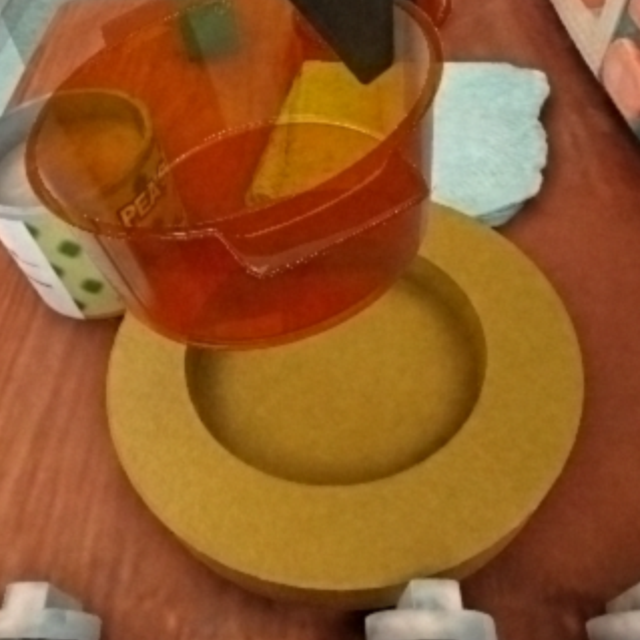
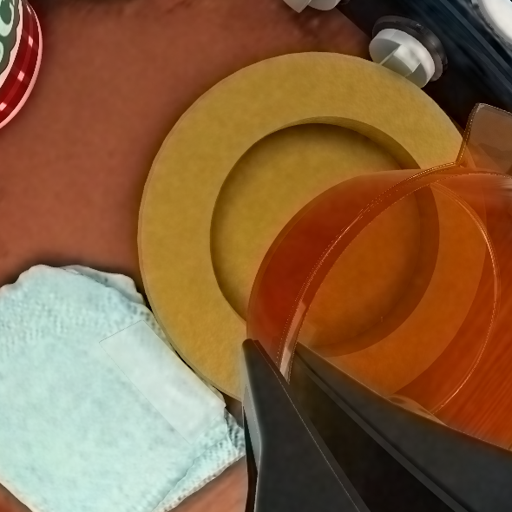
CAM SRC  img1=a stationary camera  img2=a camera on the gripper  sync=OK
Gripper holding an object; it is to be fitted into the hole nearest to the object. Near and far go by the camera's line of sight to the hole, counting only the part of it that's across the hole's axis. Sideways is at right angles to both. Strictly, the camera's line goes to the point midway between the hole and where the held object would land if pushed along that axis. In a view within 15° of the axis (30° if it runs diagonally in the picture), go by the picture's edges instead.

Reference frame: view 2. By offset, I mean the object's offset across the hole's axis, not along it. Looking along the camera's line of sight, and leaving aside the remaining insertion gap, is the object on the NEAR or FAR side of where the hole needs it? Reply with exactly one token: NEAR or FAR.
FAR
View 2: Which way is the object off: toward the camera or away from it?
Away from the camera, 10.5 mm.
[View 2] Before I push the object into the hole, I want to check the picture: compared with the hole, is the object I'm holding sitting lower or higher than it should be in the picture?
lower
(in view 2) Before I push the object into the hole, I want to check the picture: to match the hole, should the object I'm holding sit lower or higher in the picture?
higher
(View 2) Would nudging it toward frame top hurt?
No
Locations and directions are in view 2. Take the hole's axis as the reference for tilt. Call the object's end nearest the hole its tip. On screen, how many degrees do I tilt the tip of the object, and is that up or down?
2°, down
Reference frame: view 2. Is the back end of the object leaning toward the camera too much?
No
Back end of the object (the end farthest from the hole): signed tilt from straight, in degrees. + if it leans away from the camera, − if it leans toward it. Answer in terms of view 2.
4°
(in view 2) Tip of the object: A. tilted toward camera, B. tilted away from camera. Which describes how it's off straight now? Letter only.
A
